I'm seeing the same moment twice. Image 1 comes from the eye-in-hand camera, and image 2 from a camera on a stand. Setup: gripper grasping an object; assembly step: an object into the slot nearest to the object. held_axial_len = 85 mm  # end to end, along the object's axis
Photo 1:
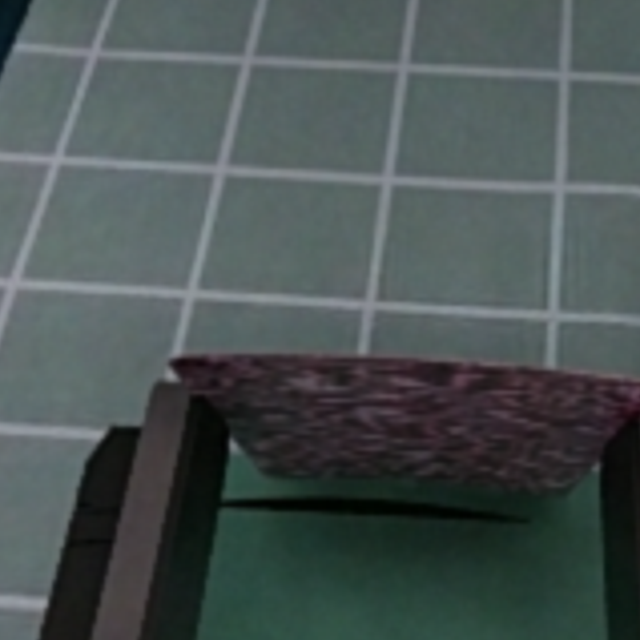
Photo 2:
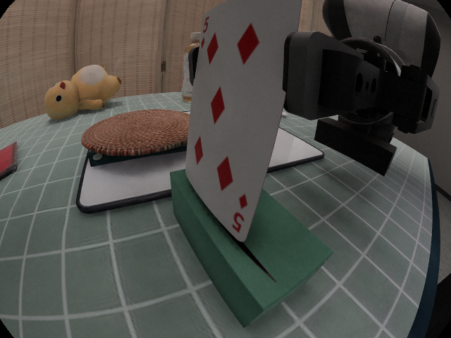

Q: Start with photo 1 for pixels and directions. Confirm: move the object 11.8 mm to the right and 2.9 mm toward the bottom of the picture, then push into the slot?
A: No. That move goes the wrong way. Tilt the object's rear end 3° to the left and 6° toward the top of the picture, pivoting on its bottom. Move the object 11.8 mm to the left and 2.9 mm toward the bottom of the picture. Then guide it straight in.
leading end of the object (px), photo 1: (416, 484)
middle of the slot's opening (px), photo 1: (355, 506)
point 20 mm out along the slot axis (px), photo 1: (344, 478)
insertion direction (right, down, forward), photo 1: [0.01, 0.48, 0.88]
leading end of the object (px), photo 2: (206, 202)
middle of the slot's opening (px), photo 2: (224, 224)
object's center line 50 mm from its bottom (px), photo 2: (222, 85)
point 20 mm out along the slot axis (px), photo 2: (230, 189)
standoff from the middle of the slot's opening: 4.8 mm
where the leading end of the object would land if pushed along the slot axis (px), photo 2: (205, 210)
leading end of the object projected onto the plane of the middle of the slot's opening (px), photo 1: (417, 490)
